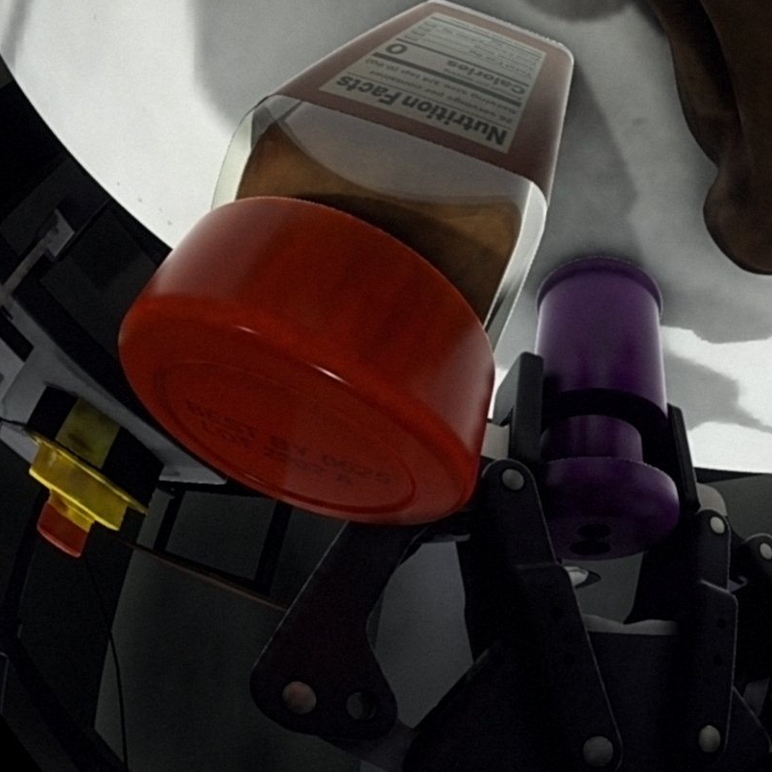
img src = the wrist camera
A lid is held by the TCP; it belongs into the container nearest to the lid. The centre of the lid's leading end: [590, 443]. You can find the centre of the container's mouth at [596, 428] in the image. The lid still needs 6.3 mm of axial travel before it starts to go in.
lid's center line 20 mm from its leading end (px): [591, 506]
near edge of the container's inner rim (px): [598, 391]
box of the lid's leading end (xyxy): [540, 414, 640, 467]
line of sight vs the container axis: 60 degrees
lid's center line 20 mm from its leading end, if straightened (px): [588, 508]
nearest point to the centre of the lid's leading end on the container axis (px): [596, 447]
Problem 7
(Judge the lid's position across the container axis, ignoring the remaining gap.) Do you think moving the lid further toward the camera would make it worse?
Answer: Yes
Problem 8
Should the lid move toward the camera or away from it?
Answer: away
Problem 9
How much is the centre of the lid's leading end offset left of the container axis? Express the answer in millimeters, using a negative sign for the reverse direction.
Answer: +1.7
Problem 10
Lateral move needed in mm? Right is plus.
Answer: 1.7 mm
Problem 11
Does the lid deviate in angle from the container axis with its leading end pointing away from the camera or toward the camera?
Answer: away
